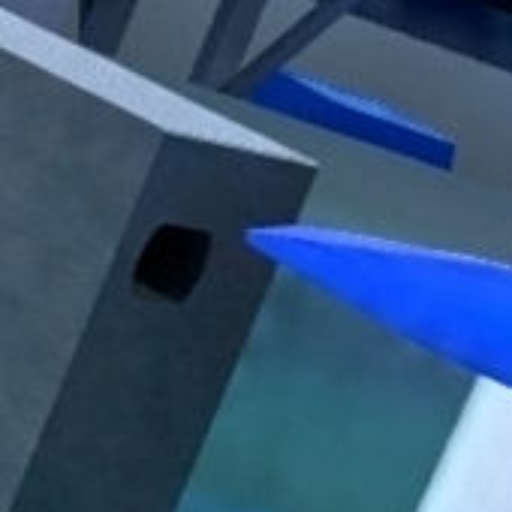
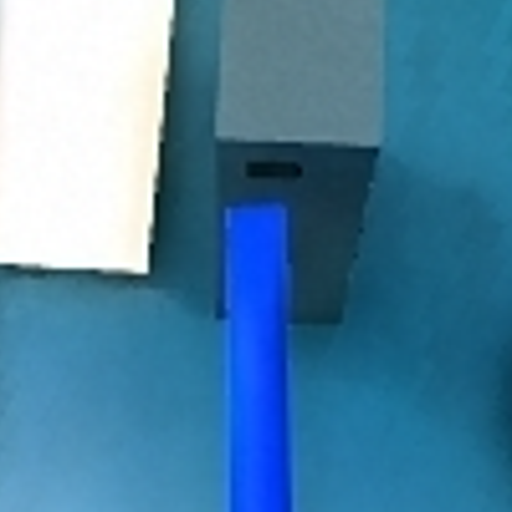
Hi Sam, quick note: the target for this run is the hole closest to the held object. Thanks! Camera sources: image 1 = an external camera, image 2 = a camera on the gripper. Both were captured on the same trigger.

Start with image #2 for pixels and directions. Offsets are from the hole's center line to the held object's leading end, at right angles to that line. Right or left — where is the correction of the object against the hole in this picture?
Right
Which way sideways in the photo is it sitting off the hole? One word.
left
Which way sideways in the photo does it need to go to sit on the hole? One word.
right
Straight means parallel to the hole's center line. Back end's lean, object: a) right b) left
a
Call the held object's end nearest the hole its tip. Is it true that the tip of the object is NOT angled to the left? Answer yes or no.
no
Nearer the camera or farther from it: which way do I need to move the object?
Farther from it.
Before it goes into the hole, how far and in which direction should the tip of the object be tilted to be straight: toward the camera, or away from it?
5° toward the camera
